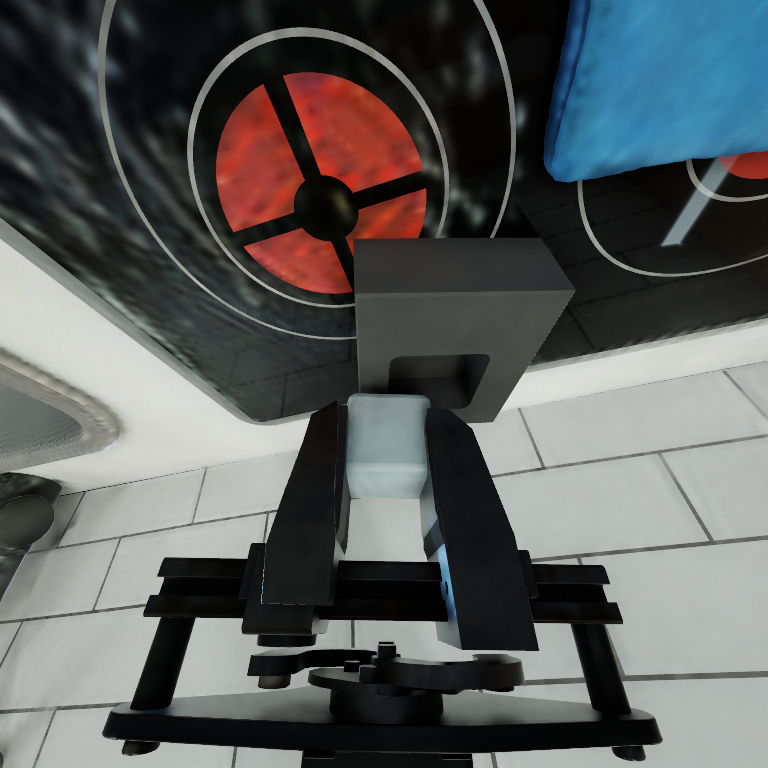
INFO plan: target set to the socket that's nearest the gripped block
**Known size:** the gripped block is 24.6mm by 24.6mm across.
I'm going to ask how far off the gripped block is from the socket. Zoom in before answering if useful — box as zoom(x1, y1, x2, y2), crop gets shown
zoom(270, 280, 580, 590)
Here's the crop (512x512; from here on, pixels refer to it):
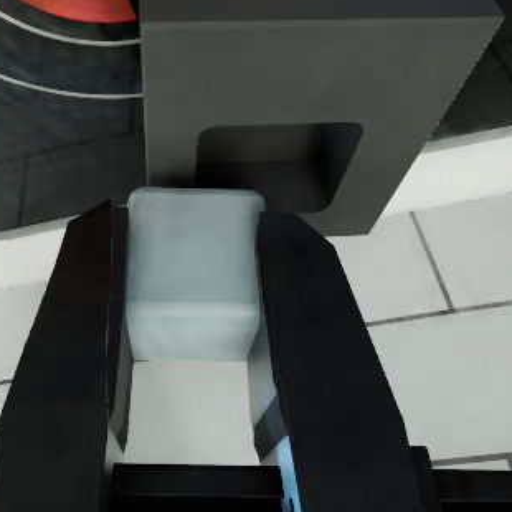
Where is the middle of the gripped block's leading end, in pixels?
(194, 218)
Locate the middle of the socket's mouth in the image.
(270, 174)
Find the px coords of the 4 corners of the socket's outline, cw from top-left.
(198, 126), (369, 121), (326, 212), (191, 218)
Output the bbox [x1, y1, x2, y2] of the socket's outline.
[191, 121, 369, 218]
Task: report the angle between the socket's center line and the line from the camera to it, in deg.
55 deg
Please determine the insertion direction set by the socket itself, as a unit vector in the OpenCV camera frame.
[-0.07, -0.80, 0.59]
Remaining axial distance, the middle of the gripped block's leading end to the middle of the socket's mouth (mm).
5 mm
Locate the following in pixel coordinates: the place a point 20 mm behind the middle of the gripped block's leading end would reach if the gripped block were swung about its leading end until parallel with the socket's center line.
(203, 316)
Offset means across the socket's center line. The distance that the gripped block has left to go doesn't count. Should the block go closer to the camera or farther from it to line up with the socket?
Closer
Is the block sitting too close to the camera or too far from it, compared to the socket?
Too far
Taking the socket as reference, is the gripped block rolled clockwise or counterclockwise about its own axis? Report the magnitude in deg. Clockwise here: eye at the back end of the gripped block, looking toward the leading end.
0 deg
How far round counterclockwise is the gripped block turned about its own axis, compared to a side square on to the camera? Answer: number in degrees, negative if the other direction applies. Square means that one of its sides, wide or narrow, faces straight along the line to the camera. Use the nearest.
-2
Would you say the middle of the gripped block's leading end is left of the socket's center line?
Yes
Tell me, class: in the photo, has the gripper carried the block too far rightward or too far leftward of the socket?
It has carried it too far leftward.
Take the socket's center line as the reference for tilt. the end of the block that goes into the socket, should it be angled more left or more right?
left
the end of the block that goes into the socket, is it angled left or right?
right
